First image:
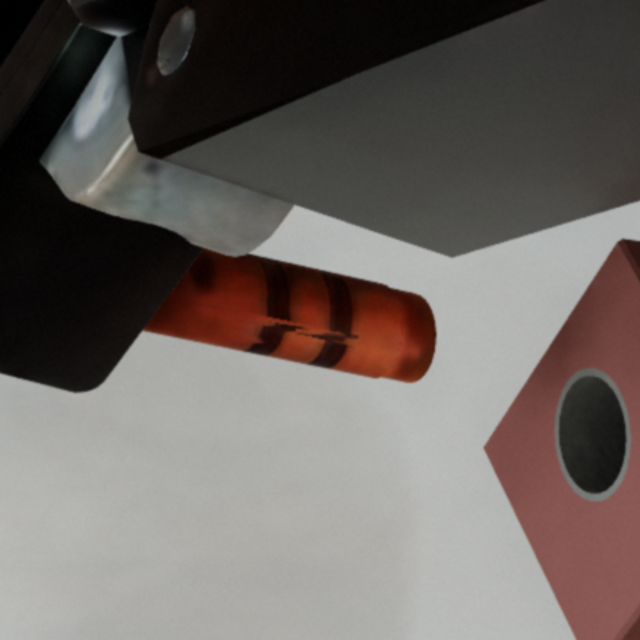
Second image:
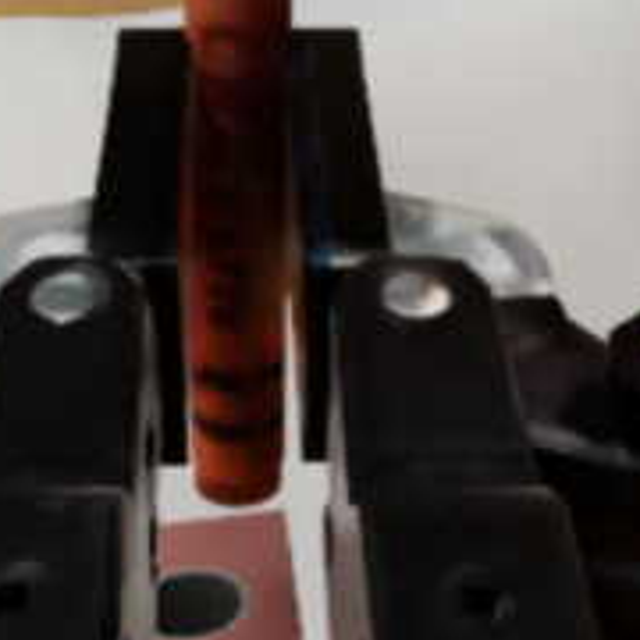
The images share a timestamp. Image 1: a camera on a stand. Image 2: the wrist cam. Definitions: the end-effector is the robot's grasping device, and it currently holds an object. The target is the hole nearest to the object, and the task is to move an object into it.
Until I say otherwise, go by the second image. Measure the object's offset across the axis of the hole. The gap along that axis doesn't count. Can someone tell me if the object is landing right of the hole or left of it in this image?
It's landing right of it.

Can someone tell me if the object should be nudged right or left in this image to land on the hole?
It should be nudged left.

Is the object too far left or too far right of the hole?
right

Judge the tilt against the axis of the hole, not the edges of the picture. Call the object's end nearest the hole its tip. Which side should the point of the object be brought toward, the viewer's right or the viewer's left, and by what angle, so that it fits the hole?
The viewer's right, 7°

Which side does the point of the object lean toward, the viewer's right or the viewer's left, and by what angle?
The viewer's left, 7°

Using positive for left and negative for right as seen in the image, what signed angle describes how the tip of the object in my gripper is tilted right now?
7°

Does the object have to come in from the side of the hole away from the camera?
No
